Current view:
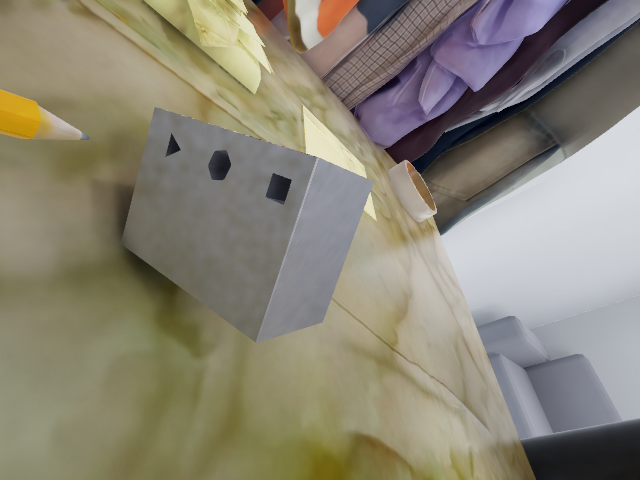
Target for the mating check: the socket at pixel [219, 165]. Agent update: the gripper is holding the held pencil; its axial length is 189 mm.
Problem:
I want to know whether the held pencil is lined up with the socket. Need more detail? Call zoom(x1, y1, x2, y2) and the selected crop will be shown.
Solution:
zoom(0, 0, 300, 300)
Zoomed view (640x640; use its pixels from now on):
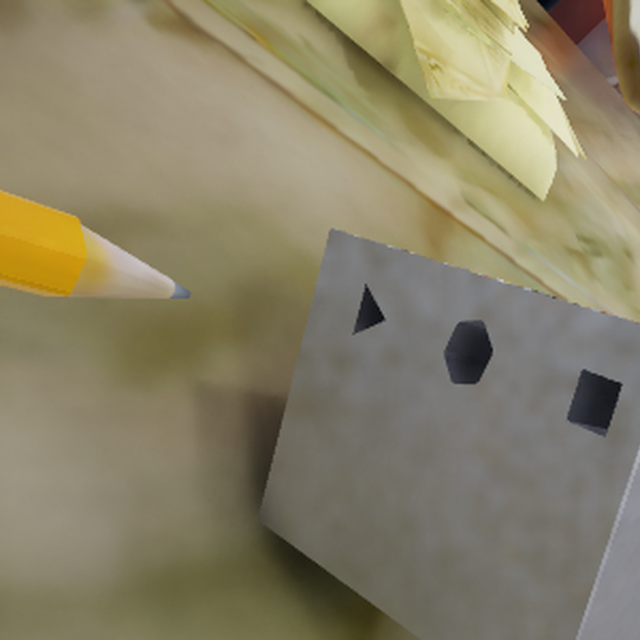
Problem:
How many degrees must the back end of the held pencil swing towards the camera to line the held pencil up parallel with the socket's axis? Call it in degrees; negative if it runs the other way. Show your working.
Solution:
If it were straight, the held pencil would be seen about 67° from end-on
It's seen about 59° from end-on
Its back end leans 67 - 59 = 8° towards the camera, so its leading end points away from the camera
Final answer: -8
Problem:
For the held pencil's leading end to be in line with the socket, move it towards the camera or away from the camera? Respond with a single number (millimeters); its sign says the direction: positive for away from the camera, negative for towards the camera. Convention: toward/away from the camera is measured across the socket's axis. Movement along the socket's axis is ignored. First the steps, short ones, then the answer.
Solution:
Leading end at [188, 294], socket at [467, 352]
Gap along the axis ≈ 28.4 mm
Pushed straight in, it lands at [416, 353]
Its miss has a component of 49.5 px away from the camera
Scale that way ≈ 5.07 px/mm
Offset = 49.5 / 5.07 = 9.8 mm
Final answer: -9.8
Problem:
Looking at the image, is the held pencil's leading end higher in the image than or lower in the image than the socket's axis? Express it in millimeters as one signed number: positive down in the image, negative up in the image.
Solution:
1.8
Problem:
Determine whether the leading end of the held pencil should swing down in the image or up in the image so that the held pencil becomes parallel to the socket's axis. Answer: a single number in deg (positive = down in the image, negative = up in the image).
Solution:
-2
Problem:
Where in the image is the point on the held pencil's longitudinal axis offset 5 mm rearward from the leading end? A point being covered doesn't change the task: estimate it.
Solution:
[136, 279]
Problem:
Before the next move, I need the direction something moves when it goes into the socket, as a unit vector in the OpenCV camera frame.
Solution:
[0.53, 0.03, 0.85]
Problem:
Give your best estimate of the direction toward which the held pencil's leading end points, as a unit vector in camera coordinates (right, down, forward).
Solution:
[0.40, 0.03, 0.91]
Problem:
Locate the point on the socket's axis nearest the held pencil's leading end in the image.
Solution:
[239, 289]
